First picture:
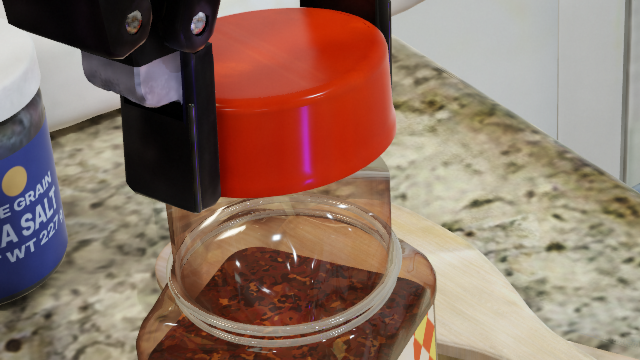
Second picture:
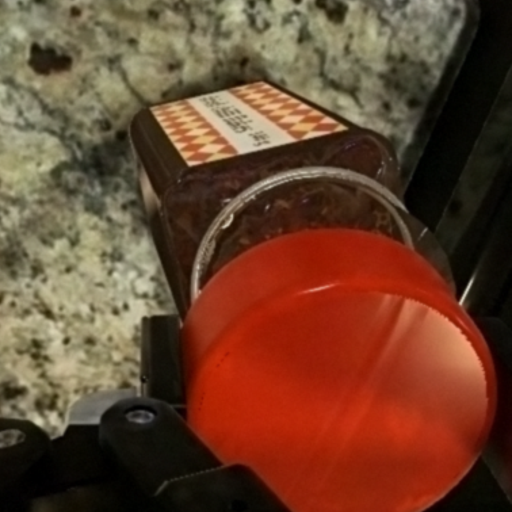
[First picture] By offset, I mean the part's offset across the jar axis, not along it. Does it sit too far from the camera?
Yes.

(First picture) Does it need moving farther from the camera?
No.

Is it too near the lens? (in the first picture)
No

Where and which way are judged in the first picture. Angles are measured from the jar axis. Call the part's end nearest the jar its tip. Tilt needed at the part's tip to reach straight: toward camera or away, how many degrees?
Away, 8°
